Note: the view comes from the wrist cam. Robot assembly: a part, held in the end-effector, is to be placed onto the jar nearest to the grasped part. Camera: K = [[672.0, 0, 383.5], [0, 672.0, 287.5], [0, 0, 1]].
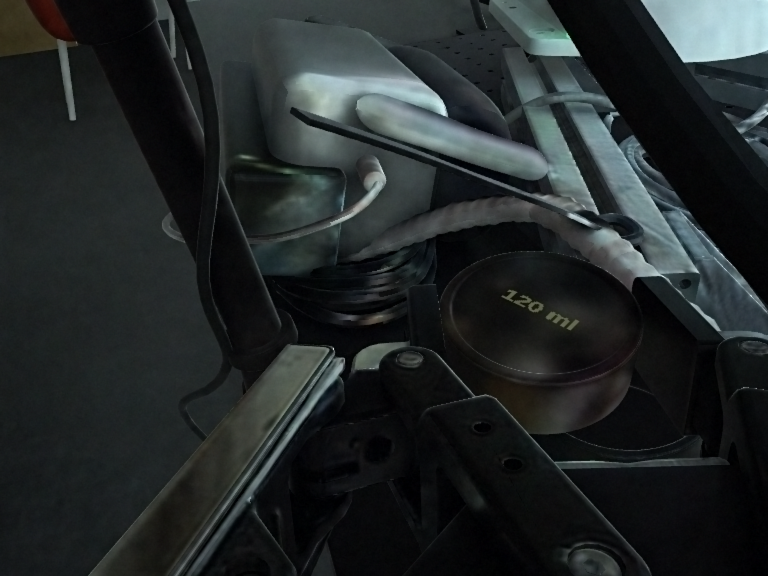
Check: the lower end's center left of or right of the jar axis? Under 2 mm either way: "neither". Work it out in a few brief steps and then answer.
Lower end at (532, 358), jar at (615, 383)
Gap along the axis ≈ 2.9 mm
Pushed straight on, it lands at (532, 367)
Its miss has a component of 84.5 px left
Scale that way ≈ 4.18 px/mm
Offset = 84.5 / 4.18 = 20.2 mm
So: Left
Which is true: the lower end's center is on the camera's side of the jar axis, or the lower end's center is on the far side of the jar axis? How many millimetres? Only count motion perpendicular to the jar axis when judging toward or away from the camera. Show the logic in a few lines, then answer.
Lower end at (532, 358), jar at (615, 383)
Gap along the axis ≈ 2.9 mm
Pushed straight on, it lands at (532, 367)
Its miss has a component of 6.2 px away from the camera
Scale that way ≈ 2.58 px/mm
Offset = 6.2 / 2.58 = 2.4 mm
So: 2.4 mm to the far side
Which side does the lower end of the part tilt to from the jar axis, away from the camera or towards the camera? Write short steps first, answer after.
If it were straight, the part would be seen about 51° from end-on
It's seen about 47° from end-on
Its upper end leans 51 - 47 = 4° towards the camera, so its lower end points away from the camera
So: Away
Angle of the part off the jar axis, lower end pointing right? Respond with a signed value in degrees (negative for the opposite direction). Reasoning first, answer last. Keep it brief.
Lower end at (532, 358)
10 mm back along its center line: (536, 329)
If it were straight, that would be at (534, 326)
The difference has a component of 3.0 px right
At about 4.19 px/mm, that's 3.0 / 4.19 = 0.7 mm
Its upper end leans asin(0.7 / 10) = 4° that way, so its lower end points left
So: -4
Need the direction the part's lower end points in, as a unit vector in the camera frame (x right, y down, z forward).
[0.03, 0.79, 0.61]
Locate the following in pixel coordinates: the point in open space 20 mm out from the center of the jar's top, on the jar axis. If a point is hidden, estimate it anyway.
(624, 317)
